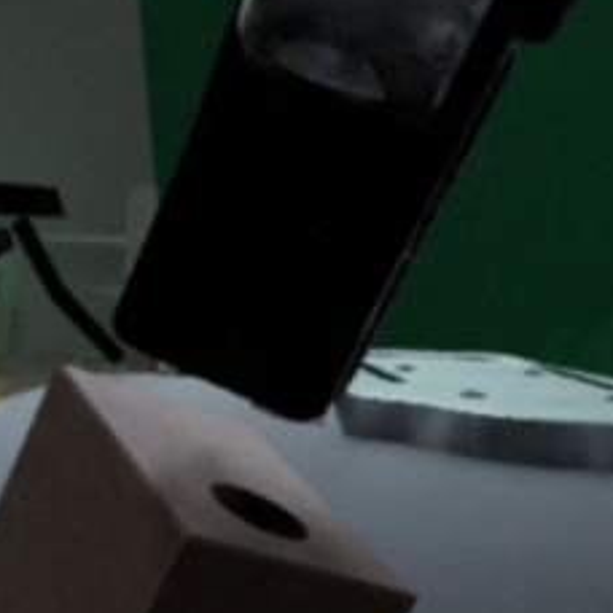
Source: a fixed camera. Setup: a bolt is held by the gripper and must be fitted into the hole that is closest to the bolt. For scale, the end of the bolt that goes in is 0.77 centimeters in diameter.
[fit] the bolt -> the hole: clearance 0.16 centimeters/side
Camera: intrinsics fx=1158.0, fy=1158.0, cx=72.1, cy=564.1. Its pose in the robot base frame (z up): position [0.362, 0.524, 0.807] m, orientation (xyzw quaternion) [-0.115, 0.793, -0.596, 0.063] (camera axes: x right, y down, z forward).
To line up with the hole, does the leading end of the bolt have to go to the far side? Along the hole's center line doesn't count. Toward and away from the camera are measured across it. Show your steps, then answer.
Leading end at [287, 413], hole at [259, 510]
Gap along the axis ≈ 9.5 mm
Pushed straight in, it lands at [245, 494]
Its miss has a component of 8.2 px to the far side
Scale that way ≈ 2.68 px/mm
Offset = 8.2 / 2.68 = 3.1 mm
So: no

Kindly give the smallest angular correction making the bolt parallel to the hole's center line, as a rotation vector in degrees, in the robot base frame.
[-1, -11, 0]

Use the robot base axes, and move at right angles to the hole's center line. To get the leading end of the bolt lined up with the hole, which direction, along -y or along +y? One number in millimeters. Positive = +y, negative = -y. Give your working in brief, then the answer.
Move right ≈ 2.0 mm, along [-0.92, 0.00, -0.38]
Move to the far side ≈ -3.1 mm, along [-0.01, -1.00, 0.03]
y: 2.0 × 0.0 + -3.1 × -1.0 = 3.1 mm
So: 3.1

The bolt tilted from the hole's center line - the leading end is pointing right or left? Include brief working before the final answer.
Leading end at [287, 413]
10 mm back along its center line: [318, 315]
If it were straight, that would be at [335, 322]
The difference has a component of 18.8 px left
At about 10.3 px/mm, that's 18.8 / 10.3 = 1.8 mm
Its tail end leans asin(1.8 / 10) = 10° that way, so its leading end points right
So: right

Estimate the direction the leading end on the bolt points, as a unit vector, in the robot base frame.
[0.21, -0.01, -0.98]
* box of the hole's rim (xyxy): [209, 483, 308, 540]
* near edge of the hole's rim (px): [252, 525]
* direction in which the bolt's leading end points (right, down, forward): [-0.23, 0.91, 0.33]
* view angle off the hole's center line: 74 degrees
